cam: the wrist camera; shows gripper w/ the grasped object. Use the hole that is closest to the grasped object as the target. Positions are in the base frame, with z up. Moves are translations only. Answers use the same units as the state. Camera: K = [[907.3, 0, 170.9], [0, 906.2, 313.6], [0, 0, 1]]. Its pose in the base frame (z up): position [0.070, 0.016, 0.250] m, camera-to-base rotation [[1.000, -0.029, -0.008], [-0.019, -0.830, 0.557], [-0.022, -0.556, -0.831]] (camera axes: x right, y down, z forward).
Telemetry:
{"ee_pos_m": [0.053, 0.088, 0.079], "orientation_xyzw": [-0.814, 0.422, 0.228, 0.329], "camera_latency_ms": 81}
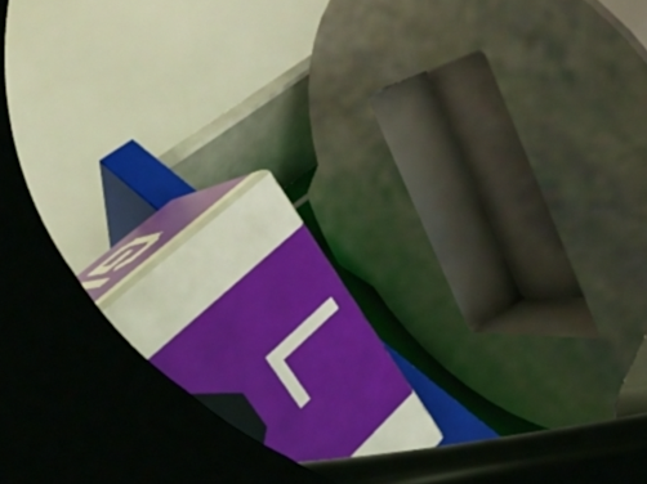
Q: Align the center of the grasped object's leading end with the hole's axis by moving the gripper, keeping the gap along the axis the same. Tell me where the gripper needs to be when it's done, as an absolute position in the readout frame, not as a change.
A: [0.053, 0.088, 0.078]
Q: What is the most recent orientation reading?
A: [-0.814, 0.422, 0.228, 0.329]
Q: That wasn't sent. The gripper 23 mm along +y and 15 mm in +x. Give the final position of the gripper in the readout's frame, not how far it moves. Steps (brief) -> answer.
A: Now at [0.053, 0.088, 0.079]
Move by [0.015, 0.023, 0.000]
x: 0.053 + 0.015 = 0.068
y: 0.088 + 0.023 = 0.111
z: 0.079 + 0.000 = 0.079
So: [0.068, 0.111, 0.079]
